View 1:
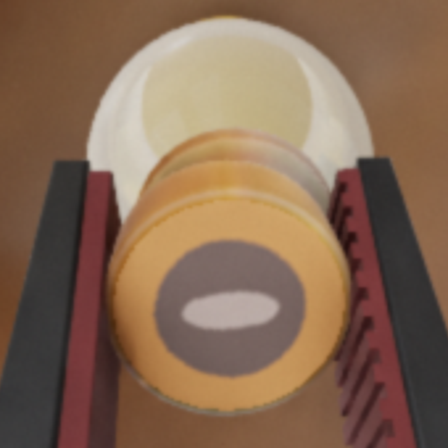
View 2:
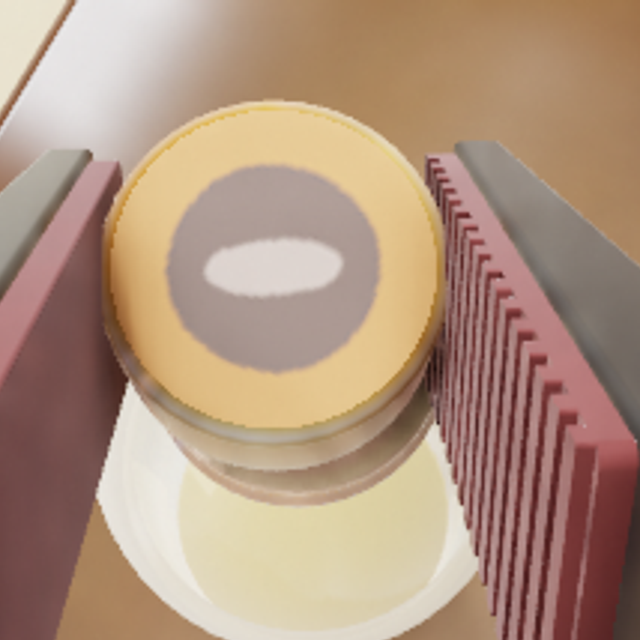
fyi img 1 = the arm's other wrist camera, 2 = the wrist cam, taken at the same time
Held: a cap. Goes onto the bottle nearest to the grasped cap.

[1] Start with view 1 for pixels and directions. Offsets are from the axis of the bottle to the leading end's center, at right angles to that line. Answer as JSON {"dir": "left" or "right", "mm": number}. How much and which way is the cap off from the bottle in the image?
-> {"dir": "left", "mm": 1.9}

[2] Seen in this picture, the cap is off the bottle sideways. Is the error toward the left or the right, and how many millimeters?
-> Toward the left, 1.9 mm
